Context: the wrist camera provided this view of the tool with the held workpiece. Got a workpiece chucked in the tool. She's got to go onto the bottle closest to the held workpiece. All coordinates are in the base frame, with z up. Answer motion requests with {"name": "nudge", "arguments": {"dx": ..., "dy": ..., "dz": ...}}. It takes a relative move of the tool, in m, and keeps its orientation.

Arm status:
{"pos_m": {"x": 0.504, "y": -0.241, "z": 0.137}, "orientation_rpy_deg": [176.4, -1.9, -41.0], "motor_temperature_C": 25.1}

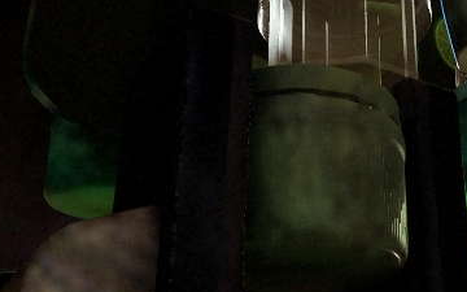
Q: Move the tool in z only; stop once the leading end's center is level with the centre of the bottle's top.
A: {"name": "nudge", "arguments": {"dx": 0.000, "dy": 0.000, "dz": -0.005}}

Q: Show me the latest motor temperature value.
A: 25.1 C
